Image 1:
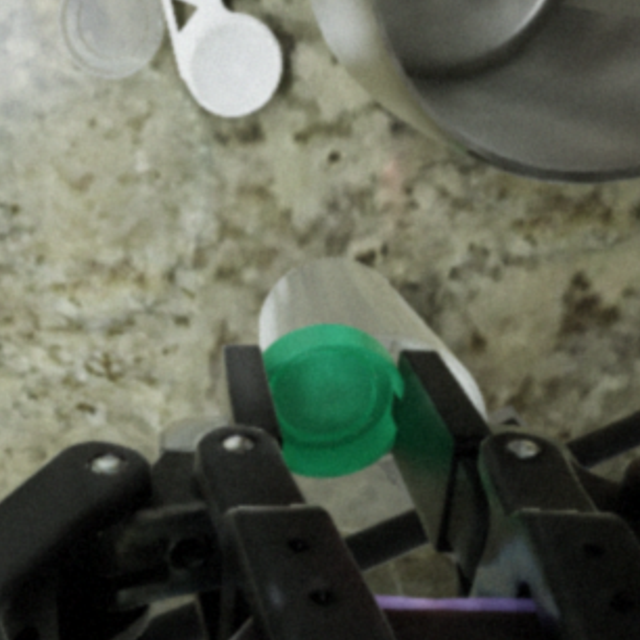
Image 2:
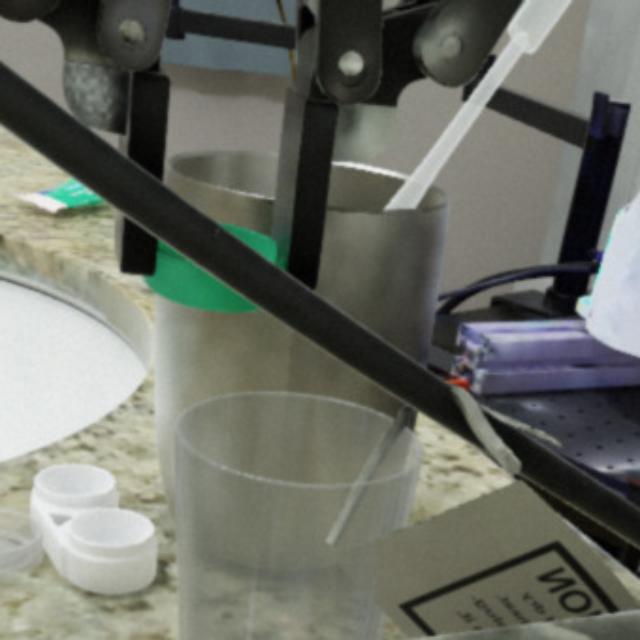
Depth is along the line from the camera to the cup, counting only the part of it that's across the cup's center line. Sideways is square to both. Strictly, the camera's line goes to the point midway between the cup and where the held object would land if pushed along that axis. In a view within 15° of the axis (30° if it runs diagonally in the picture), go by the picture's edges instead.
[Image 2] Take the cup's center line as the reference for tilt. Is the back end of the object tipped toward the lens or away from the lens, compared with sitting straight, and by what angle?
Toward the lens, 5°
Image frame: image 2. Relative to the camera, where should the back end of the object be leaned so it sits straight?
Away from the camera
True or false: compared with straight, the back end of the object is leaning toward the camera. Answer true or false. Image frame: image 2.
true
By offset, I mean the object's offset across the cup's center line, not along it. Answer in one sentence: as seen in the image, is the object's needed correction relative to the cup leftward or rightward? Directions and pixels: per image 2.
Its needed correction is rightward.
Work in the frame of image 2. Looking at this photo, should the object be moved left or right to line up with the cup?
It should be moved right.
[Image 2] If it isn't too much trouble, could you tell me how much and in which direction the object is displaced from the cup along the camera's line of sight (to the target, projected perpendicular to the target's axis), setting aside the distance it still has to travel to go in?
20 mm away from the camera
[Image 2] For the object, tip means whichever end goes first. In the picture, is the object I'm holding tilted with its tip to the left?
Yes
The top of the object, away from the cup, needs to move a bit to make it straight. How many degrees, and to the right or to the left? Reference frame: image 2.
2° to the left
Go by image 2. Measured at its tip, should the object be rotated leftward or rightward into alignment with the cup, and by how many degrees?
Rightward, 2°
